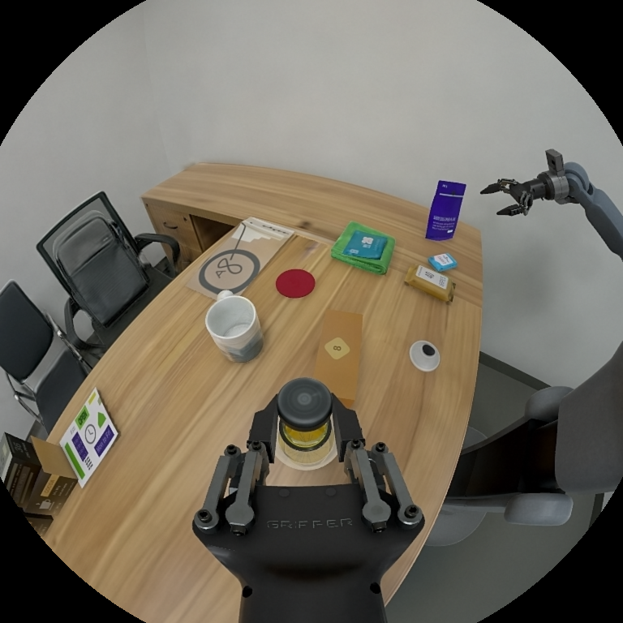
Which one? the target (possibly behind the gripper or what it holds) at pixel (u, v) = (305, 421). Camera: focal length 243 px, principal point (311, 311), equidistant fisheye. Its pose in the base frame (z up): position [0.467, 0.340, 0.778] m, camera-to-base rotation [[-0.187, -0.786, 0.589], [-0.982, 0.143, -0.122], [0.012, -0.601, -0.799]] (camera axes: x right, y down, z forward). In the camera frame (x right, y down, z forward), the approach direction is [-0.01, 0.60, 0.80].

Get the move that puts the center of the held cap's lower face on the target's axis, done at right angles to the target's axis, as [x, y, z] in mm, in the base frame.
[-10.1, 1.5, 0.0]

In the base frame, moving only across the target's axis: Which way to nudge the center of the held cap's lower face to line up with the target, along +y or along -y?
+y

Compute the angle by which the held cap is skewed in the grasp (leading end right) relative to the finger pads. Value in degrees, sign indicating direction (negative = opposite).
0

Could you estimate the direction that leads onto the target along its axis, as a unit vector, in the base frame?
[0.00, 0.00, -1.00]

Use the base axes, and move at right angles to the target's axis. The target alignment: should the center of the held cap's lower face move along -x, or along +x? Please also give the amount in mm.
-x, 10.1 mm

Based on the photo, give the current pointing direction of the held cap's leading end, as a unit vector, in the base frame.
[-0.19, 0.03, -0.98]

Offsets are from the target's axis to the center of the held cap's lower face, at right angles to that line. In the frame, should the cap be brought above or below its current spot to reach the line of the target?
Below

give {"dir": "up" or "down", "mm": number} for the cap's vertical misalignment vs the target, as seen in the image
{"dir": "up", "mm": 10.2}

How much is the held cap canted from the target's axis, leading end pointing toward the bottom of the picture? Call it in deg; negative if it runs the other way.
+11

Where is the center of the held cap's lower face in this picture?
(304, 407)

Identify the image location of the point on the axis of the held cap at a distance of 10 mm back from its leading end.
(304, 401)

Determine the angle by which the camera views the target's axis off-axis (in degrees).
11°

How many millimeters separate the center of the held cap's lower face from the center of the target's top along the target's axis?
Unclear from nearly end-on: roughly 0 to 10 mm. A look from the side would settle it.

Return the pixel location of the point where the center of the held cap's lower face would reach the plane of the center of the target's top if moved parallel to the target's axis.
(304, 408)
